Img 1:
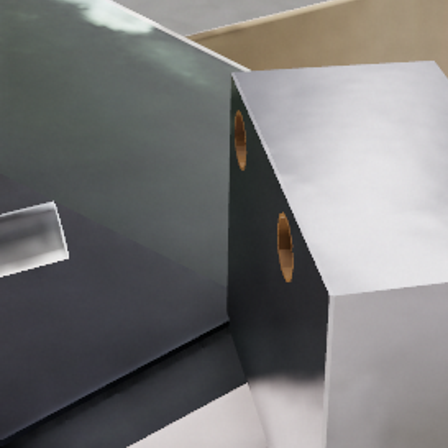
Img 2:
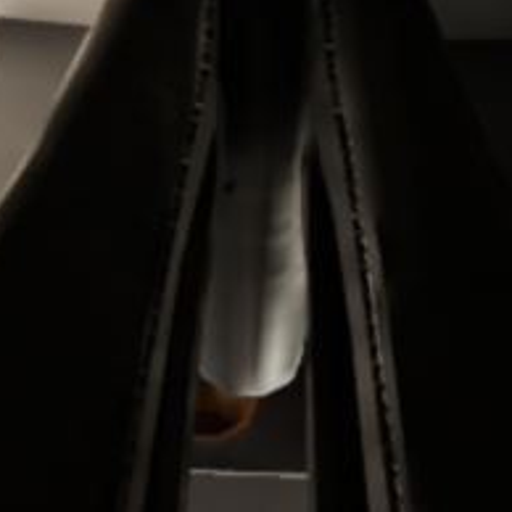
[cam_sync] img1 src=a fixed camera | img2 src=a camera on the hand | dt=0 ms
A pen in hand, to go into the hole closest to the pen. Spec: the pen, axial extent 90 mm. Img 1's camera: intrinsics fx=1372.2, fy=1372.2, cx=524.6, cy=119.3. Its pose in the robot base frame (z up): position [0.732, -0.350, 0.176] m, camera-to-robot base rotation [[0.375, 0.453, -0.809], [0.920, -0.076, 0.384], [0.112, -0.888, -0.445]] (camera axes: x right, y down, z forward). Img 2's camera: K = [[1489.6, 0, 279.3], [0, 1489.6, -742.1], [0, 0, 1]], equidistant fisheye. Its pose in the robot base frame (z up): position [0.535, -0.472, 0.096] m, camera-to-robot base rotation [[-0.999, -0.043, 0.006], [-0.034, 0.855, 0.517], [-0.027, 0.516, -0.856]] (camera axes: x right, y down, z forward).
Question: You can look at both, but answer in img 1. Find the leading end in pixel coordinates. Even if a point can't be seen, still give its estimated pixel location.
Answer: (61, 229)
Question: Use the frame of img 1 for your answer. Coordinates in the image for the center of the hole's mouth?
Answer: (285, 247)
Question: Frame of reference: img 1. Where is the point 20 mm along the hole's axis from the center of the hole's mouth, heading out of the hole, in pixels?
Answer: (163, 260)
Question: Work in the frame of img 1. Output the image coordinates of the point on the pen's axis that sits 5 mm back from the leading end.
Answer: (29, 238)
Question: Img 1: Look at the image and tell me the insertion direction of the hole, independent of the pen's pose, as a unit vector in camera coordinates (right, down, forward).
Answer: [0.93, -0.07, 0.37]
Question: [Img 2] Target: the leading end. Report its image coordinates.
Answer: (247, 352)
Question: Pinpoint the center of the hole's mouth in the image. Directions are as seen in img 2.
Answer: (203, 393)
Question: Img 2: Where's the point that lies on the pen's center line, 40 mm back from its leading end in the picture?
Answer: (263, 97)
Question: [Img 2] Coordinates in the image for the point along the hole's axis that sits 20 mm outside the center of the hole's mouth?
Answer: (204, 345)
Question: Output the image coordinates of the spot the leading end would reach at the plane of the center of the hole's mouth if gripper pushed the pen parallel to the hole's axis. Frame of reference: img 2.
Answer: (237, 438)
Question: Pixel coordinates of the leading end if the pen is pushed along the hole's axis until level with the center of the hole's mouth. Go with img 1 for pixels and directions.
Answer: (281, 209)
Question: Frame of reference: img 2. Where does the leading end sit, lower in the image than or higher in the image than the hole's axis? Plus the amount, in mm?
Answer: Lower, 5 mm
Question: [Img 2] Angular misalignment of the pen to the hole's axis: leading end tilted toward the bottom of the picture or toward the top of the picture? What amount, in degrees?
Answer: Down, 11°
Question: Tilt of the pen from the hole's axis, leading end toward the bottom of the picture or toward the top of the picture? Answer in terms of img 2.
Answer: Down
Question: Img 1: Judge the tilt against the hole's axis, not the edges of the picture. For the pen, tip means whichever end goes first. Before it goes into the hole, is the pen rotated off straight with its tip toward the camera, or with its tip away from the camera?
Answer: It's rotated with its tip toward the camera.
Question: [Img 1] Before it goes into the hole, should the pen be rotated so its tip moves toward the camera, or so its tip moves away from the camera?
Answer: It should be rotated so its tip moves away from the camera.
